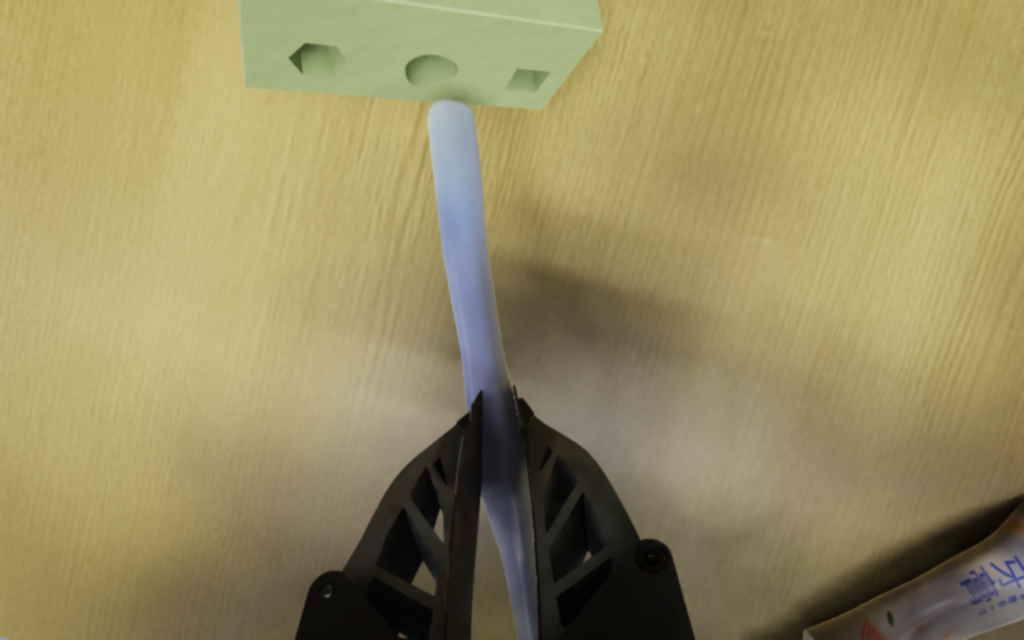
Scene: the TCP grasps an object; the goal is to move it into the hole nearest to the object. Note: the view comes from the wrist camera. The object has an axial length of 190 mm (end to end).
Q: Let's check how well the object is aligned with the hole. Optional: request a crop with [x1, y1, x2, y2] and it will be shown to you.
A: [240, 0, 590, 350]
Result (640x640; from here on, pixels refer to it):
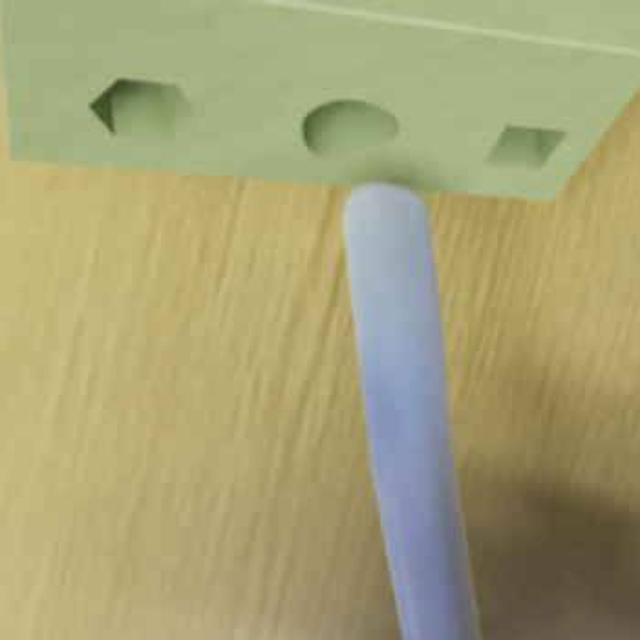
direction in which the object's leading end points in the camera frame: [-0.14, -0.97, 0.18]
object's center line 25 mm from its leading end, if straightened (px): x=400, y=335
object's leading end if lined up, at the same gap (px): x=360, y=216

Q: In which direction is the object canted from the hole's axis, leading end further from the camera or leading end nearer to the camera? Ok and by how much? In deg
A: 0.5 degrees further

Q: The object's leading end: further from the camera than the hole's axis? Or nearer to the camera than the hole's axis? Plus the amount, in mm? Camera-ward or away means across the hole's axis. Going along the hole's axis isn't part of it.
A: 5.7 mm nearer

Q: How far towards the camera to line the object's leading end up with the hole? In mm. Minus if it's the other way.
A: -5.7
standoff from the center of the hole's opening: 16.4 mm

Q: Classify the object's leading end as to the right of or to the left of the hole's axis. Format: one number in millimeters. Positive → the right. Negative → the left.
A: 3.8
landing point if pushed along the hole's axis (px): x=367, y=108
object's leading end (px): x=380, y=196
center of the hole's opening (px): x=348, y=131
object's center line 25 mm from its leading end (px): x=399, y=334

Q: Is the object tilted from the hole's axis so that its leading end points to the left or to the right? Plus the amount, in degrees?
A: 0.5 degrees right
